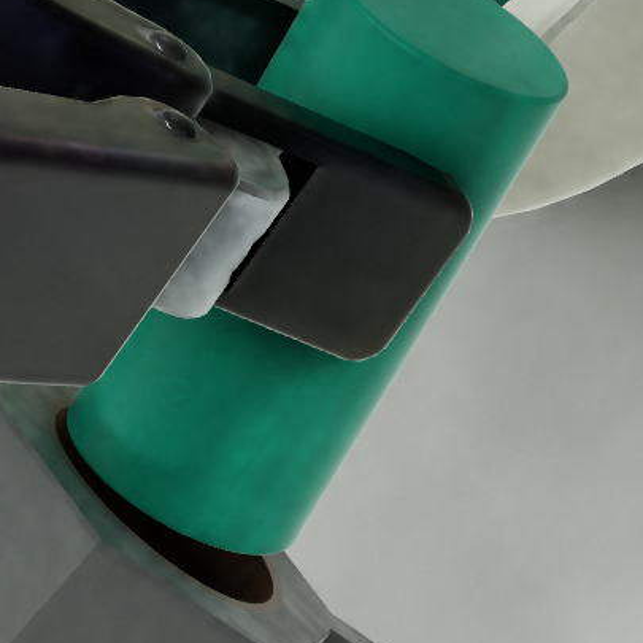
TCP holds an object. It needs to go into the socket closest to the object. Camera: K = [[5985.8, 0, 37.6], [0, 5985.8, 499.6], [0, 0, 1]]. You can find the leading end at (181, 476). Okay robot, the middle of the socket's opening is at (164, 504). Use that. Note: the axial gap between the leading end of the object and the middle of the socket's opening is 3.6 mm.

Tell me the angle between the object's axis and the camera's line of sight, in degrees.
67.1
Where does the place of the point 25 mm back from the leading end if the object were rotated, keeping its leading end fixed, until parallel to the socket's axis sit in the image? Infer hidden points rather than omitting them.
(330, 307)
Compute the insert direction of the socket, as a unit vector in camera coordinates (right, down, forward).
[-0.63, 0.72, 0.30]
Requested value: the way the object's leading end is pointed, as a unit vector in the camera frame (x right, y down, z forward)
[-0.46, 0.79, 0.40]
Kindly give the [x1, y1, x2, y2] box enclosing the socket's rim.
[55, 406, 273, 603]
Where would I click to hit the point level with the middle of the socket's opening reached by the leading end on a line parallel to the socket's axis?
(159, 500)
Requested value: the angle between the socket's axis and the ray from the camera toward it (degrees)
73.3
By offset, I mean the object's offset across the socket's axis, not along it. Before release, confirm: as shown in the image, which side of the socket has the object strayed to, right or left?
Left
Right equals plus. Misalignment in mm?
-1 mm
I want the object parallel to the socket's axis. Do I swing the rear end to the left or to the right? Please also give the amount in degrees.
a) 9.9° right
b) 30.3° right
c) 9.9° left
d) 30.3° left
a
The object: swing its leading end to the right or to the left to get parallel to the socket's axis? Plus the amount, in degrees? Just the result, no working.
9.9° left
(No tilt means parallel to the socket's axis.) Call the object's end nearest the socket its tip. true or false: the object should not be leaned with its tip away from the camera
true
